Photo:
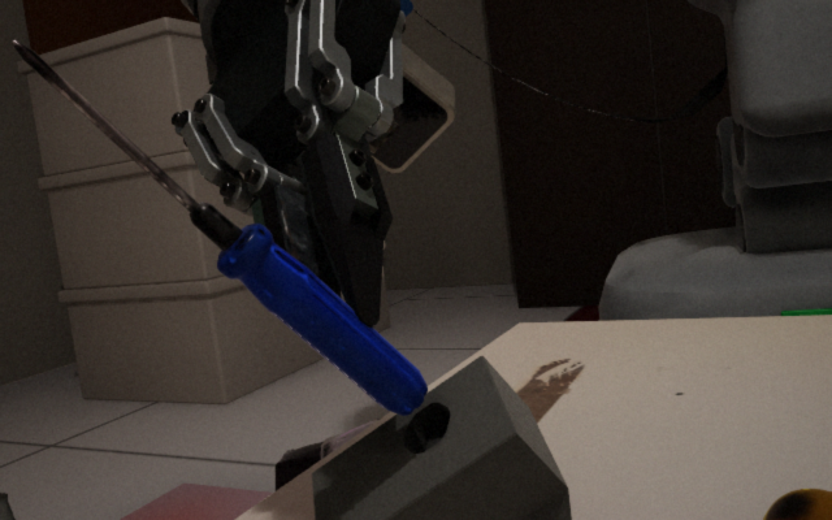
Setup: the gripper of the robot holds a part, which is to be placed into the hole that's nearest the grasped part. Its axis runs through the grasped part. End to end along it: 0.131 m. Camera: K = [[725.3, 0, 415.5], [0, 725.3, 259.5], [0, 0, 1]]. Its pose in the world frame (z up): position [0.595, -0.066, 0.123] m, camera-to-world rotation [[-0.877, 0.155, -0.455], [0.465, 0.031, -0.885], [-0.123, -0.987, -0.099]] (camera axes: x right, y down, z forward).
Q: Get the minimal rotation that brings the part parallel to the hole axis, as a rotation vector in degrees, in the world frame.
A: [-7, -1, 6]

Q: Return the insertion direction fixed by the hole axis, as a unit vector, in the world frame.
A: [-0.62, -0.14, -0.77]

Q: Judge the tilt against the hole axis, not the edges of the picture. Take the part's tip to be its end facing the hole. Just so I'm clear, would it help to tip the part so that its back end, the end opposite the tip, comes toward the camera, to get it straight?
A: Yes

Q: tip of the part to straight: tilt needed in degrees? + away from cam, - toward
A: +9°
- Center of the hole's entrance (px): [426, 427]
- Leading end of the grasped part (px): [415, 401]
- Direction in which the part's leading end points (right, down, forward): [0.66, 0.66, 0.35]
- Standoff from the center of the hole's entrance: 8 mm
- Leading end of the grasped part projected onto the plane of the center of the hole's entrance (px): [432, 418]
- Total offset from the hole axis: 3 mm
